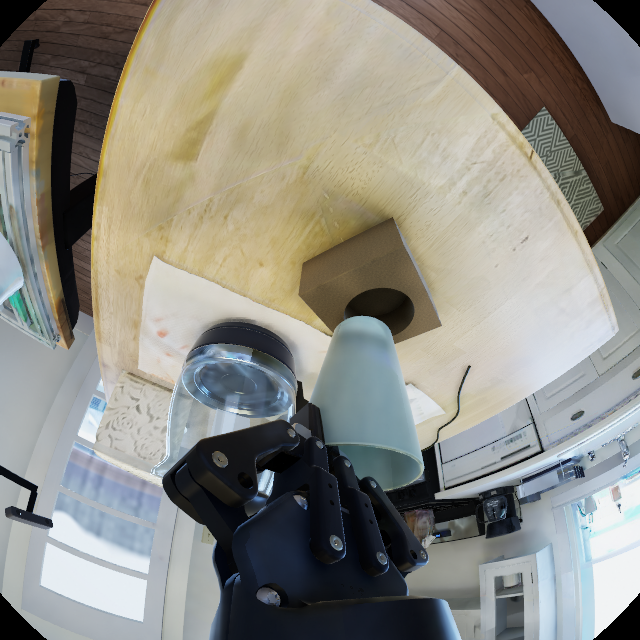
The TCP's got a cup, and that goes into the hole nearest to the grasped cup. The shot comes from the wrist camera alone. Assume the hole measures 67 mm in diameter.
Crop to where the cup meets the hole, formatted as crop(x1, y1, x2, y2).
crop(210, 300, 510, 600)
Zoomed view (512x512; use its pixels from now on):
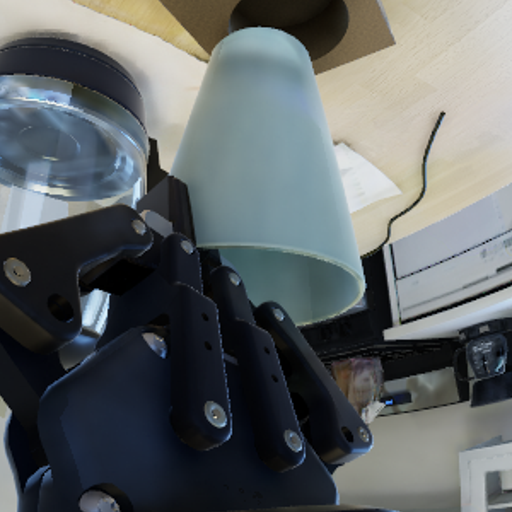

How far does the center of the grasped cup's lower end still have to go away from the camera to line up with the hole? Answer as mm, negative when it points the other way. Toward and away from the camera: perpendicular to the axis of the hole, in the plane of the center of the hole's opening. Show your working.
Leading end at [260, 66], hole at [289, 26]
Gap along the axis ≈ 18.4 mm
Pushed straight in, it lands at [257, 41]
Its miss has a component of 10.4 px further from the camera
Scale that way ≈ 1.25 px/mm
Offset = 10.4 / 1.25 = 8.3 mm
Final answer: -8.3

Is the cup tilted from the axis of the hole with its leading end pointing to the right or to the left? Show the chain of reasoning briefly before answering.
Leading end at [260, 66]
50 mm back along its center line: [257, 138]
If it were straight, that would be at [266, 146]
The difference has a component of 7.5 px to the left
At about 2.13 px/mm, that's 7.5 / 2.13 = 3.5 mm
Its back end leans asin(3.5 / 50) = 4° that way, so its leading end points to the right
Final answer: Right

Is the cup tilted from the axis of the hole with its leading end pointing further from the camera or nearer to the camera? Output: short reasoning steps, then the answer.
Leading end at [260, 66]
50 mm back along its center line: [257, 138]
If it were straight, that would be at [266, 146]
The difference has a component of 7.1 px nearer to the camera
At about 1.11 px/mm, that's 7.1 / 1.11 = 6.4 mm
Its back end leans asin(6.4 / 50) = 7° that way, so its leading end points further from the camera
Final answer: Further
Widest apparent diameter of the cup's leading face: 101 px
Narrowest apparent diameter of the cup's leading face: 74 px
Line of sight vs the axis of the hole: 46°
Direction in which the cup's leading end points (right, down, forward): [0.13, -0.63, 0.77]
